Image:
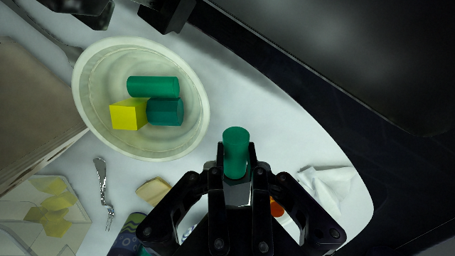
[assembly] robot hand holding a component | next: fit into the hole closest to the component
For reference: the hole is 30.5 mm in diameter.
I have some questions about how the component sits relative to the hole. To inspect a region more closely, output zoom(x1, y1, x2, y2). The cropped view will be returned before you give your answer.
zoom(170, 110, 270, 210)
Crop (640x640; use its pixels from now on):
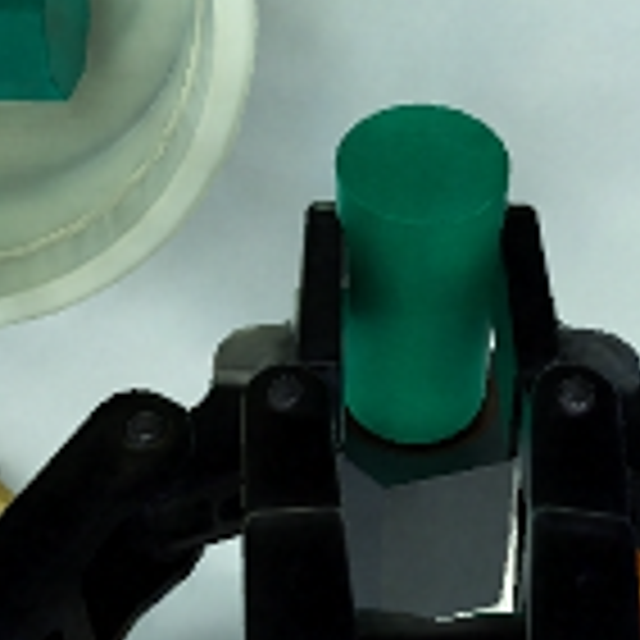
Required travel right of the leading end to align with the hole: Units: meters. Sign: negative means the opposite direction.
0.0003
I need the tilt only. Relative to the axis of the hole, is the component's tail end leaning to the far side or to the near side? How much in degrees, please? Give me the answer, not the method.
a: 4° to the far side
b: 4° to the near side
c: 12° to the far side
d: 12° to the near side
d
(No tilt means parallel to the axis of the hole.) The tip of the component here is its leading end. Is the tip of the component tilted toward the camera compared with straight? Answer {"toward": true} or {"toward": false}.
{"toward": false}
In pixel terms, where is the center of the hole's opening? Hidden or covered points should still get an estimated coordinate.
(414, 393)
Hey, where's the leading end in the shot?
(413, 381)
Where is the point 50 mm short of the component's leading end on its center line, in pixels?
(421, 201)
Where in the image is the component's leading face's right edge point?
(485, 385)
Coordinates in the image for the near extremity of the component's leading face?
(410, 445)
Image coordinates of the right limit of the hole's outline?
(491, 397)
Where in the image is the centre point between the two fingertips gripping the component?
(418, 238)
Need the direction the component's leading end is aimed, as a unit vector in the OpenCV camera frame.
[0.00, 0.76, 0.65]
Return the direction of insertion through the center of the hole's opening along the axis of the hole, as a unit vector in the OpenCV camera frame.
[-0.01, 0.88, 0.48]
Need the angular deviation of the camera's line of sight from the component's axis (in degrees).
36°
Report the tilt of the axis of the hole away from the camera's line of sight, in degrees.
47°
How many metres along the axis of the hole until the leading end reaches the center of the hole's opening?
0.0036 m
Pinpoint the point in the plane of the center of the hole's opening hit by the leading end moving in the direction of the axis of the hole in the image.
(412, 395)
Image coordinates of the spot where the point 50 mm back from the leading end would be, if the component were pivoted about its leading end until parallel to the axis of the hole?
(422, 162)
